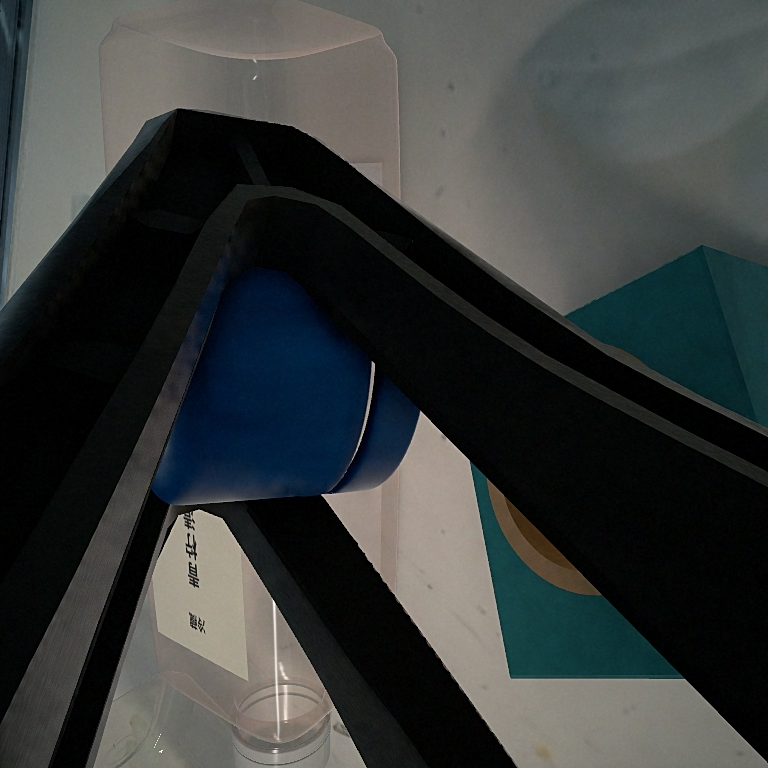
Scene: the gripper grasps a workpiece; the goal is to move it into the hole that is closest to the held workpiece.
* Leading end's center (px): (355, 342)
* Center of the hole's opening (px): (574, 465)
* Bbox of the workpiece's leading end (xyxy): [305, 191, 429, 490]
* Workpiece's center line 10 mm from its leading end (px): (262, 342)
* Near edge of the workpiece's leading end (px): (430, 332)
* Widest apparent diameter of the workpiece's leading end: 298 px
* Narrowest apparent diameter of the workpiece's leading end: 124 px
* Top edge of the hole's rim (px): (577, 362)
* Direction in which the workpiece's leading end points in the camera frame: [0.89, -0.02, 0.45]
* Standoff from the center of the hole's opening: 47.3 mm
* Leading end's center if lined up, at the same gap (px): (307, 471)
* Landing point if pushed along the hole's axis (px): (627, 372)
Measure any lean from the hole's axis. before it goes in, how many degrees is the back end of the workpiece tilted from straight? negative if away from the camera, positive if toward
-10°
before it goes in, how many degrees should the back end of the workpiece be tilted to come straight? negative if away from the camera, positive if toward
+10°
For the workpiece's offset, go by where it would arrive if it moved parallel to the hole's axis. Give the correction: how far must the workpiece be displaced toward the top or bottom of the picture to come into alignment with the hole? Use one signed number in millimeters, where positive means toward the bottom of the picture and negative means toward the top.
+14.1 mm
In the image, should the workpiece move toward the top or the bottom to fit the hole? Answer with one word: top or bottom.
bottom
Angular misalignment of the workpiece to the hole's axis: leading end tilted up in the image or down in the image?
Up
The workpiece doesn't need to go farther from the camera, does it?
Yes, it does.
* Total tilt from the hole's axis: 11 deg
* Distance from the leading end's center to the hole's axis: 16.6 mm
